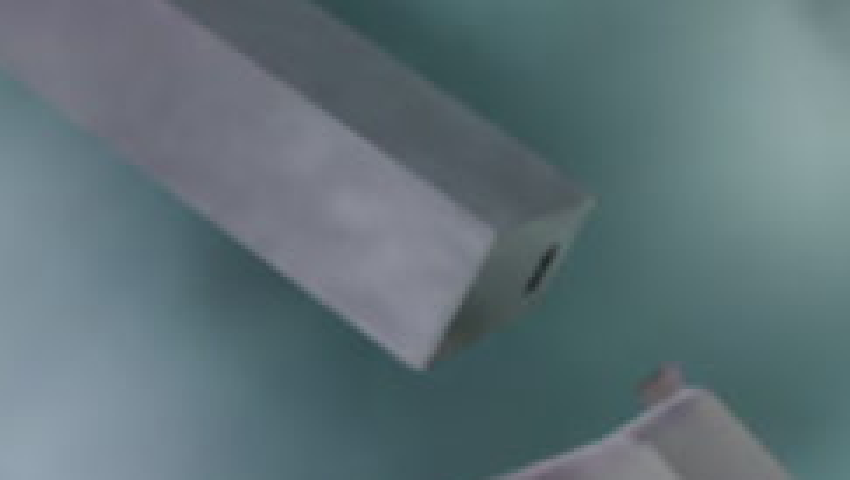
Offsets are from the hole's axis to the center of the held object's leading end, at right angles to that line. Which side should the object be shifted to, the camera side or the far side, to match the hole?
The camera side, 2.7 mm.
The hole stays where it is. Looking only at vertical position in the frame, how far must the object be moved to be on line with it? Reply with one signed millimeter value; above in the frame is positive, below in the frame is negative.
+1.9 mm
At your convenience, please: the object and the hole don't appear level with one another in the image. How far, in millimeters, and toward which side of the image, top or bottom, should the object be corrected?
Toward the top, 1.9 mm
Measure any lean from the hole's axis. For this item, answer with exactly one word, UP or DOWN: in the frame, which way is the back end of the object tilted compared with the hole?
DOWN
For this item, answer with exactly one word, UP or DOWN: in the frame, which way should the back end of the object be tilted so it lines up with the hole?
UP
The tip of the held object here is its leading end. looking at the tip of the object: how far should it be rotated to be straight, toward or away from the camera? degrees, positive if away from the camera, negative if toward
-8°
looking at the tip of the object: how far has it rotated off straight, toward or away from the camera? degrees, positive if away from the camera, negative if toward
+8°
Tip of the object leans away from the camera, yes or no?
Yes
